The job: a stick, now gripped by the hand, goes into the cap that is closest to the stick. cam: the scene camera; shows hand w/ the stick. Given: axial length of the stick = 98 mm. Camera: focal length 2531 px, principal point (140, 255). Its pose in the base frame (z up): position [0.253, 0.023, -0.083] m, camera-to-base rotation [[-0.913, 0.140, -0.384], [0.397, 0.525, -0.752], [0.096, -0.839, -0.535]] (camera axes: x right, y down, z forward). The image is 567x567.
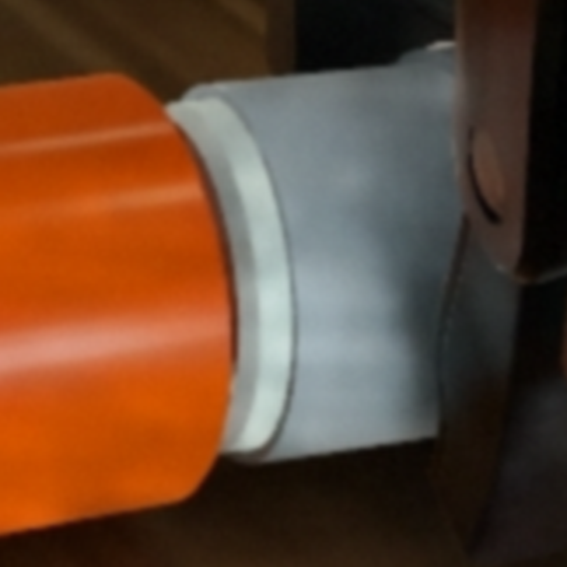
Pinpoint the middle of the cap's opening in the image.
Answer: (138, 287)
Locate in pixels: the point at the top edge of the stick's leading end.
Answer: (152, 104)
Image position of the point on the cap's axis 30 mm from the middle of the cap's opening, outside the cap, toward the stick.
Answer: (542, 222)
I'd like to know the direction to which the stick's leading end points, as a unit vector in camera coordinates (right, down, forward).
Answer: [-0.94, 0.12, -0.32]
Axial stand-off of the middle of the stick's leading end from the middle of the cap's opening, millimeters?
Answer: 2.6 mm
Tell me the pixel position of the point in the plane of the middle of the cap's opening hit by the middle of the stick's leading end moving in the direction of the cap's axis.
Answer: (138, 286)
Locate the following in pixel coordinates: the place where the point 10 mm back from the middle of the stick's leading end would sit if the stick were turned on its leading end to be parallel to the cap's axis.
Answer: (315, 258)
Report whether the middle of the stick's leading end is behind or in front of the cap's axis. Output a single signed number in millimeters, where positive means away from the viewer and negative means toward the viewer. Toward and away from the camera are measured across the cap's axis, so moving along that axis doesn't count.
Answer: -0.2
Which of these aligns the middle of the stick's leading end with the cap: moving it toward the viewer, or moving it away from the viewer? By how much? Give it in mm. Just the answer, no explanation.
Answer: 0.2 mm away
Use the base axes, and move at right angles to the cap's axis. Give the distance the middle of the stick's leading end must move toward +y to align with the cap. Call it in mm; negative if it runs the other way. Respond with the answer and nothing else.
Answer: -0.1
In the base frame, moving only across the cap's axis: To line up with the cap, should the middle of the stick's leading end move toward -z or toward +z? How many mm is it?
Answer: 0.1 mm -z
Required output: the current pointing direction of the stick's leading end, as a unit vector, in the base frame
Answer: [1.00, -0.07, -0.02]
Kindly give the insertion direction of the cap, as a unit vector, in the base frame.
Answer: [1.00, 0.00, 0.00]
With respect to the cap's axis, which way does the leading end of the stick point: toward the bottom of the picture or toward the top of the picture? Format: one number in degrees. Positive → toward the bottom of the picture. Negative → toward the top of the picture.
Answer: -2
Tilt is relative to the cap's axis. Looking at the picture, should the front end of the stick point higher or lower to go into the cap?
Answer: lower
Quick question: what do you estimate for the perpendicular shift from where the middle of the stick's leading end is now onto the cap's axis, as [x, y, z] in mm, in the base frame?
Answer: [0.0, -0.1, -0.1]
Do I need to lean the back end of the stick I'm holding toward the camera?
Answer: No.
